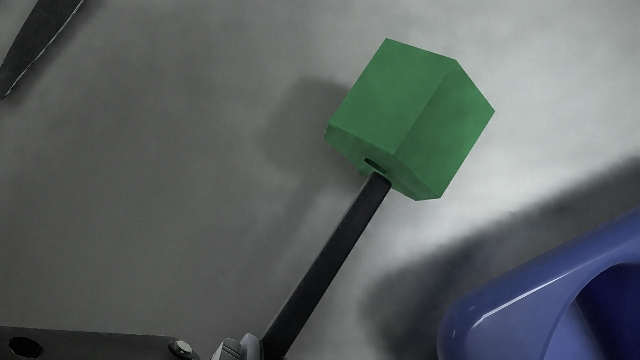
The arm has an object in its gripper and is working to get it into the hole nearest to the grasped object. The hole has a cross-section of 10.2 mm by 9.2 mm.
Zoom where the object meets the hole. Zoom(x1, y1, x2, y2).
zoom(320, 130, 430, 240)
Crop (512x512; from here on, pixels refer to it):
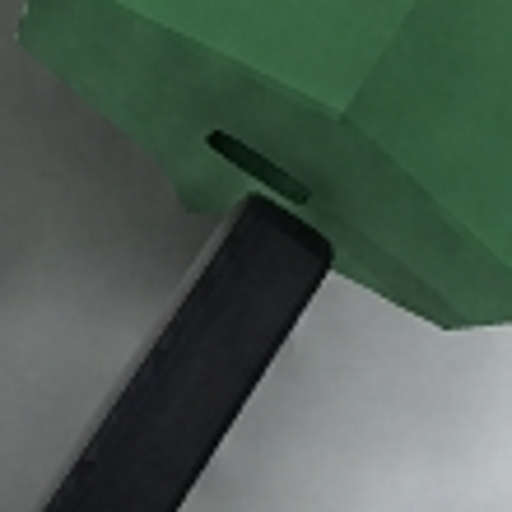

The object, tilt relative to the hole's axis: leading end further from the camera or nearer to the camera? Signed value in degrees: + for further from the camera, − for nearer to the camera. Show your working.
If it were straight, the object would be seen about 79° from end-on
It's seen about 81° from end-on
Its back end leans 81 - 79 = 2° further from the camera, so its leading end points nearer to the camera
Final answer: -2

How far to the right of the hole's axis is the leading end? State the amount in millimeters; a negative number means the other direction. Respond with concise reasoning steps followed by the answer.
Leading end at (294, 215), hole at (259, 168)
Gap along the axis ≈ 2.2 mm
Pushed straight in, it lands at (308, 194)
Its miss has a component of 55.0 px to the right
Scale that way ≈ 11.98 px/mm
Offset = 55.0 / 11.98 = 4.6 mm
Final answer: 4.6

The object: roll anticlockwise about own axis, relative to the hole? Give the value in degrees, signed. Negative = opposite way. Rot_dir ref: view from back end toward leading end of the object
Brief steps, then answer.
Across its leading end, its midline runs from (251, 186) to (336, 245)
Matched to the hole, that would run from (250, 186) to (338, 244)
So it's rolled about 6° clockwise
Final answer: -6

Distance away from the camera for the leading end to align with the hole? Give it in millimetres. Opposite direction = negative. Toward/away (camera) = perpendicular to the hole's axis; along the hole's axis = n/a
1.8
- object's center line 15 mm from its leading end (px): (195, 366)
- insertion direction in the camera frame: [0.56, -0.82, 0.10]
